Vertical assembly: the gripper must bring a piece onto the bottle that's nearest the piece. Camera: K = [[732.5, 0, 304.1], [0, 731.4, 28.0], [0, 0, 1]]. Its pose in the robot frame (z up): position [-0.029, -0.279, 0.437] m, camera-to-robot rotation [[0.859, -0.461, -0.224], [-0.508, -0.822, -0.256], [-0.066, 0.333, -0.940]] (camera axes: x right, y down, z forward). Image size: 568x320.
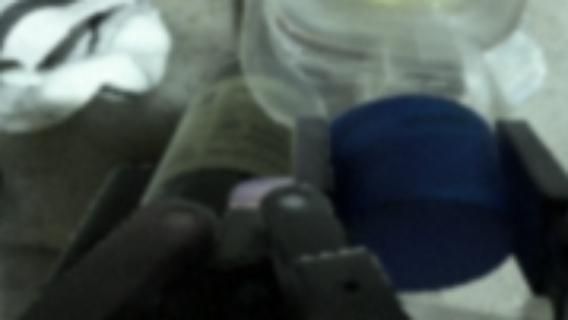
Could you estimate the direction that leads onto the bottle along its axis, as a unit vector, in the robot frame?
[0.00, 0.00, -1.00]
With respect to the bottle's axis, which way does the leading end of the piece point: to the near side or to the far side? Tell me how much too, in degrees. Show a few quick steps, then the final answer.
If it were straight, the piece would be seen about 29° from end-on
It's seen about 55° from end-on
Its back end leans 55 - 29 = 26° to the far side, so its leading end points to the near side
Answer: near side, 26 degrees
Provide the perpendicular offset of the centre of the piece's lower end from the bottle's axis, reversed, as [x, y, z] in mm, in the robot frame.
[7.9, -3.8, 0.0]
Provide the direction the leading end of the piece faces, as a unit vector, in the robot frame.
[0.17, 0.41, -0.90]
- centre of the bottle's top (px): [436, 126]
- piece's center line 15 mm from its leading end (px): [410, 204]
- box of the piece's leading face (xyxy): [314, 92, 493, 196]
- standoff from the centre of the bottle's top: 10.3 mm
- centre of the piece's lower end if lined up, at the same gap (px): [441, 147]
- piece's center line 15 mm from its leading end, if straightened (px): [407, 182]
